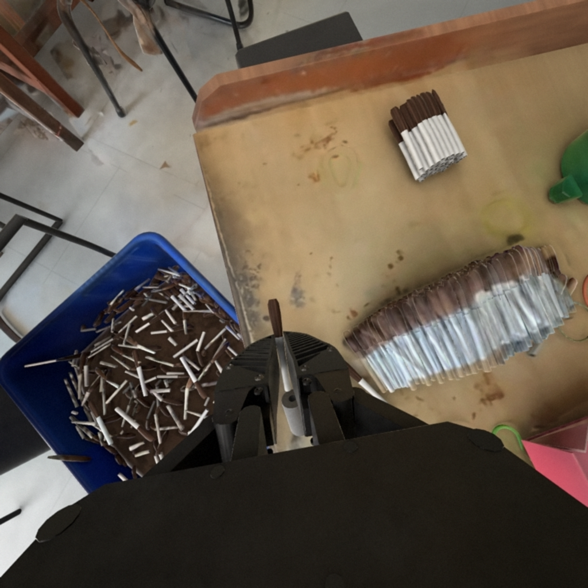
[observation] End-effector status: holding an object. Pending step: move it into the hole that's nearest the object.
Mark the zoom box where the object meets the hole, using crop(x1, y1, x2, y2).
crop(240, 320, 340, 420)
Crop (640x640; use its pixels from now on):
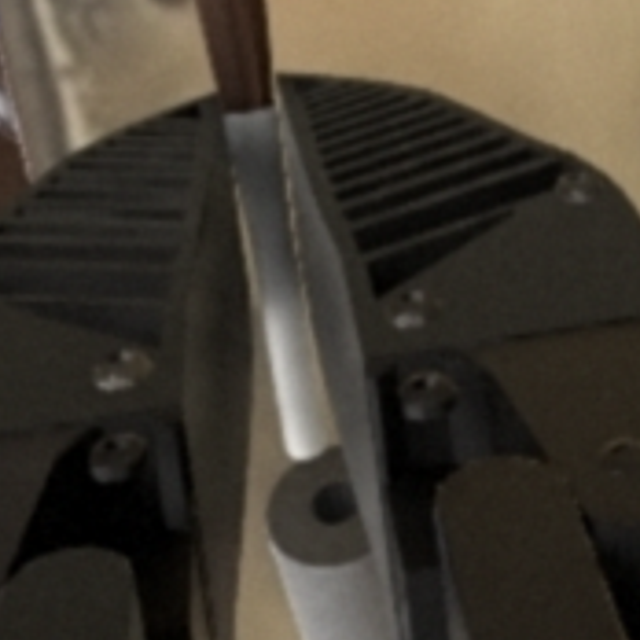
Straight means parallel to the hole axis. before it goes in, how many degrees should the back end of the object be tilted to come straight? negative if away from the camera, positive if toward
+13°
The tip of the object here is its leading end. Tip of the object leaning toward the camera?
Yes
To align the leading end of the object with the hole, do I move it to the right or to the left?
right
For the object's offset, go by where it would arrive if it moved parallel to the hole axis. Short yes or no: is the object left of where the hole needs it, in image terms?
Yes
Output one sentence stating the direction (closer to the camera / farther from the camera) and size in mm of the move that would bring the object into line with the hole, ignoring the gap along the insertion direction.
Move it 1 mm farther from the camera.
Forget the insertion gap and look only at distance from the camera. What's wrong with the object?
Too close to the camera.
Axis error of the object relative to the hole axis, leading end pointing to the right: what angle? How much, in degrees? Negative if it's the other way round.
-6
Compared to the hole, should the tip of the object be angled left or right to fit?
Right.
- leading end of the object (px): (307, 446)
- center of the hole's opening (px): (335, 503)
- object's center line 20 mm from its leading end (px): (278, 281)
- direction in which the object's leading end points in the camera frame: [0.15, 0.97, 0.20]
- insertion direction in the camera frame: [0.21, 0.88, 0.43]
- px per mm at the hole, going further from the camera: 7.2
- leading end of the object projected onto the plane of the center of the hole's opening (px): (327, 513)
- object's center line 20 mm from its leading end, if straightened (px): (265, 311)
